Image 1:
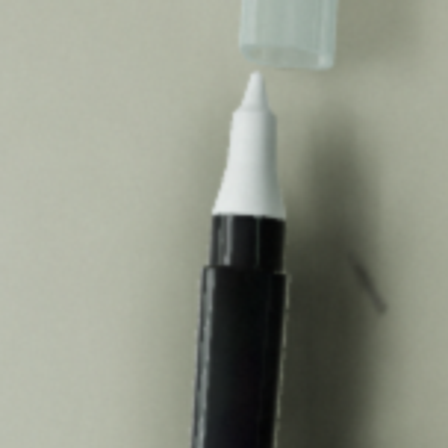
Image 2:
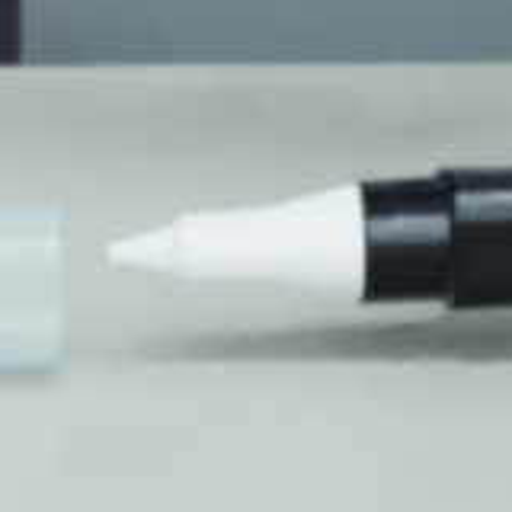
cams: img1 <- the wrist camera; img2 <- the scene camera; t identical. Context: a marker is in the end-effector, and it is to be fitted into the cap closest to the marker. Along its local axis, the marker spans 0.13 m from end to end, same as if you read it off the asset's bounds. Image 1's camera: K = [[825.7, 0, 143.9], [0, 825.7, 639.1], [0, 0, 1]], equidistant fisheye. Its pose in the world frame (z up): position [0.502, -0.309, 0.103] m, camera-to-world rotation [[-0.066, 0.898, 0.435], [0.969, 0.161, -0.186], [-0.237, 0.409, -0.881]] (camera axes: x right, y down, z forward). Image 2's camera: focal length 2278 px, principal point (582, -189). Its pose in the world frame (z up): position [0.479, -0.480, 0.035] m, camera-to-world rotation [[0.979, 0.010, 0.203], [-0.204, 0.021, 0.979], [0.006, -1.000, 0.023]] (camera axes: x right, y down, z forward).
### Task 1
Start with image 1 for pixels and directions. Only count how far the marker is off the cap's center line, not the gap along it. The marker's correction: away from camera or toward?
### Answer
Away from the camera.

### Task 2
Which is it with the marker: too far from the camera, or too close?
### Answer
Too close to the camera, 2.2 mm.

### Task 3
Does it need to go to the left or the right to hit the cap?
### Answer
right

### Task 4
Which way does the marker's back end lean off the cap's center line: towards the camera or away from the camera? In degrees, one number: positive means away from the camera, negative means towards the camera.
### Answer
-1.3

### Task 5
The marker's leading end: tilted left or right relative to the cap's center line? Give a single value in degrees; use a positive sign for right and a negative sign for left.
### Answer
-1.1
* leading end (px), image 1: (257, 71)
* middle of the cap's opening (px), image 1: (287, 57)
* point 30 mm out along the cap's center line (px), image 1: (267, 305)
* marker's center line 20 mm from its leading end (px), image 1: (247, 240)
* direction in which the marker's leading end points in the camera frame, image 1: [0.05, -0.91, -0.42]
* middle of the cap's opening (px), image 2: (61, 285)
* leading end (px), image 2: (102, 254)
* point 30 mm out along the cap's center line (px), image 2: (491, 274)
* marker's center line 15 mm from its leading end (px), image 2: (323, 244)
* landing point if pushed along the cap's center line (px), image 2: (61, 255)
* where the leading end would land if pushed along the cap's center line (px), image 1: (258, 49)
